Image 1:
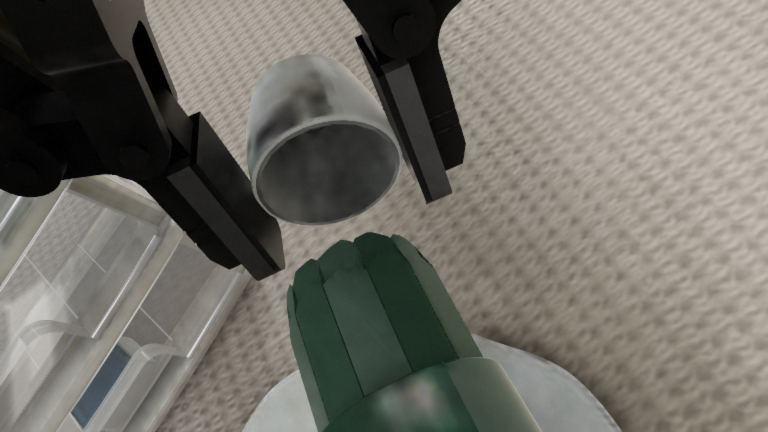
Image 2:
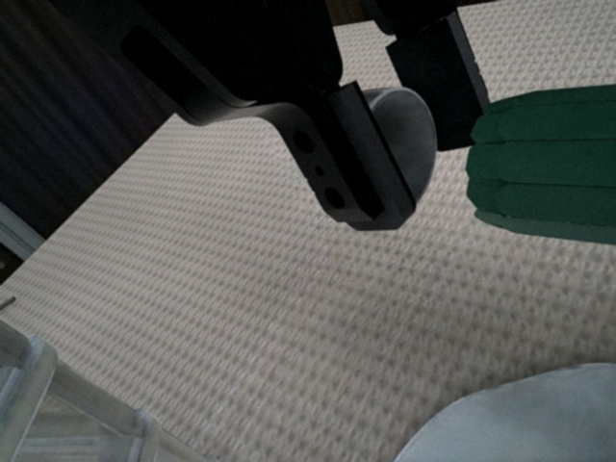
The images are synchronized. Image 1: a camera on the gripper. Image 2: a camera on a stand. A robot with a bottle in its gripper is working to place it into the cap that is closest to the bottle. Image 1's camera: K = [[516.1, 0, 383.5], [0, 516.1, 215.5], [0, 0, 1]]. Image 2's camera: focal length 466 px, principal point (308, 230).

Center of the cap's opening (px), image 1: (330, 177)
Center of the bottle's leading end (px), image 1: (353, 277)
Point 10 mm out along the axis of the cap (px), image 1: (339, 206)
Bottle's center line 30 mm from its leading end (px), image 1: (407, 405)
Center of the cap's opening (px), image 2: (399, 154)
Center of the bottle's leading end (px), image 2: (491, 163)
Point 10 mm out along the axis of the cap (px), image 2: (428, 155)
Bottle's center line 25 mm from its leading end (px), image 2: (608, 165)
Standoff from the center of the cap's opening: 29.7 mm
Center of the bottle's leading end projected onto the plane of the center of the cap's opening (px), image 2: (396, 158)
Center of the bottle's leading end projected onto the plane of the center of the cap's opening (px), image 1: (323, 181)
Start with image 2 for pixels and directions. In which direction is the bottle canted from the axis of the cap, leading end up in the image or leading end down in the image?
Down
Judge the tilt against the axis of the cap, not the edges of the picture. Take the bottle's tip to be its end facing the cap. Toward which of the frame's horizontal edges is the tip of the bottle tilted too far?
Toward the bottom edge
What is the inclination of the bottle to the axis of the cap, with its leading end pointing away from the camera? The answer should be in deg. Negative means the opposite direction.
-4
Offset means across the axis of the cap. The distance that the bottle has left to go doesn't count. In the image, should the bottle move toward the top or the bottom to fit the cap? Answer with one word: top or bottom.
top
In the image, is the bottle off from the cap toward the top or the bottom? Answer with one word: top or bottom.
bottom
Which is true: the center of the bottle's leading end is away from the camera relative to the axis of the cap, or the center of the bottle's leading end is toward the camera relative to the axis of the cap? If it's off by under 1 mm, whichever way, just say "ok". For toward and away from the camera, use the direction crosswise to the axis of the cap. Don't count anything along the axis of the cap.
Toward
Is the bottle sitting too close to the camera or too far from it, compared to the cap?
Too close
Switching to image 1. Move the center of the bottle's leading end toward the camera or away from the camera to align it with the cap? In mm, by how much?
Toward, 0.4 mm
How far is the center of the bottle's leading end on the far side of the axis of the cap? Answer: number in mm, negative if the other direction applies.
0.4
